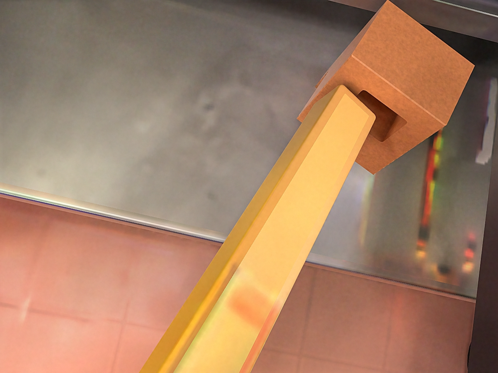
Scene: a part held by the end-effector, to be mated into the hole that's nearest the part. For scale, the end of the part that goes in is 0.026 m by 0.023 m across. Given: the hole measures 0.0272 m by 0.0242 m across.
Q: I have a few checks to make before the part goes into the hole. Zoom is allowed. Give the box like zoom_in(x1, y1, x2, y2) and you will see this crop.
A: zoom_in(230, 40, 470, 280)
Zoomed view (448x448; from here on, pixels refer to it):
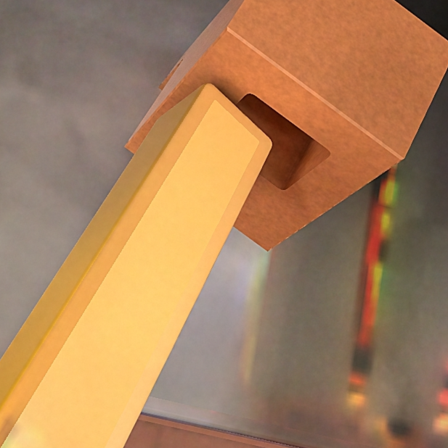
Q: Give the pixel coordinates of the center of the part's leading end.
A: (215, 127)
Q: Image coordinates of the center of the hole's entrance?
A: (267, 143)
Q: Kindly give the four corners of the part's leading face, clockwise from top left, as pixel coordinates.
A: (158, 116), (209, 77), (276, 139), (221, 173)
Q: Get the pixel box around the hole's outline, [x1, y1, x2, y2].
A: [205, 91, 333, 191]
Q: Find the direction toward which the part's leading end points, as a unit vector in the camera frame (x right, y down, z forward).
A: [0.46, -0.72, 0.51]
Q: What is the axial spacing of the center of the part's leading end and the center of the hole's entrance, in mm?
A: 3.7
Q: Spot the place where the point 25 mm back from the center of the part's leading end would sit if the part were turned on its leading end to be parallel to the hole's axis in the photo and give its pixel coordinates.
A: (175, 193)
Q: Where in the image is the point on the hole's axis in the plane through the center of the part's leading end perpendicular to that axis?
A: (261, 153)
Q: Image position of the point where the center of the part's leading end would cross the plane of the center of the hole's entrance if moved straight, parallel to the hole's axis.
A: (221, 118)
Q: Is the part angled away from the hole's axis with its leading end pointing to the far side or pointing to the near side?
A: Far side
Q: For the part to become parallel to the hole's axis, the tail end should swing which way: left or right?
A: Left
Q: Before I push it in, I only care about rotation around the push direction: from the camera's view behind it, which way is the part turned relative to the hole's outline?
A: Clockwise
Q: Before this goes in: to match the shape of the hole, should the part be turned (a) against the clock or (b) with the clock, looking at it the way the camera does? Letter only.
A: a
